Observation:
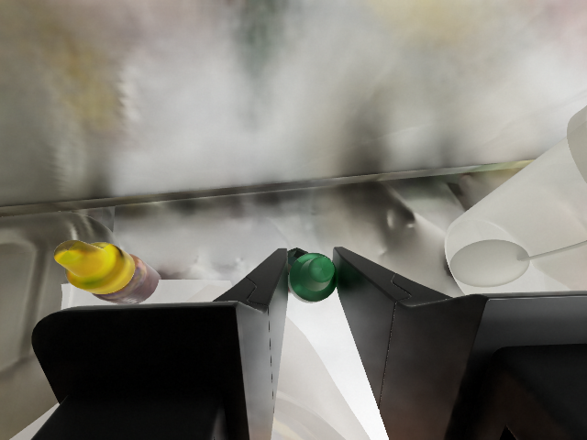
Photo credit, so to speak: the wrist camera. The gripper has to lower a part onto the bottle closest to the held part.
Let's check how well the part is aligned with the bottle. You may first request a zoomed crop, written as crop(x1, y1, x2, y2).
crop(240, 210, 370, 340)
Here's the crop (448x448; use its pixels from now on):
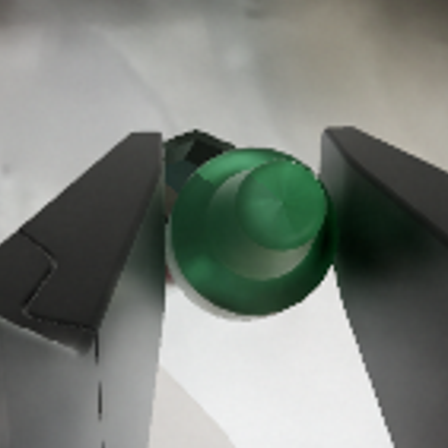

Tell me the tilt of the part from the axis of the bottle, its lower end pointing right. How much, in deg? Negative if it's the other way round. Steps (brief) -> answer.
Lower end at (241, 241)
30 mm back along its center line: (266, 199)
If it were straight, that would be at (312, 186)
The difference has a component of 45.7 px left
At about 9.85 px/mm, that's 45.7 / 9.85 = 4.6 mm
Its top leans asin(4.6 / 30) = 9° that way, so its lower end points right
Answer: +9

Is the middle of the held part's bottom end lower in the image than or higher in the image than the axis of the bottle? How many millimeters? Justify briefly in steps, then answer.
Lower end at (241, 241), bottle at (197, 183)
Gap along the axis ≈ 5.1 mm
Pushed straight on, it lands at (233, 248)
Its miss has a component of 63.5 px toward the bottom of the picture
Scale that way ≈ 7.2 px/mm
Offset = 63.5 / 7.2 = 8.8 mm
Answer: 8.8 mm lower

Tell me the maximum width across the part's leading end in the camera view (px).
157

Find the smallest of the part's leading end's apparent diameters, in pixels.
154

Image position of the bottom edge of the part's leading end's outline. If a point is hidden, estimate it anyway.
(243, 323)

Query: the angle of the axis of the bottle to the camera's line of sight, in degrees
18

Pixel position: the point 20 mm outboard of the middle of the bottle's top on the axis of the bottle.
(228, 142)
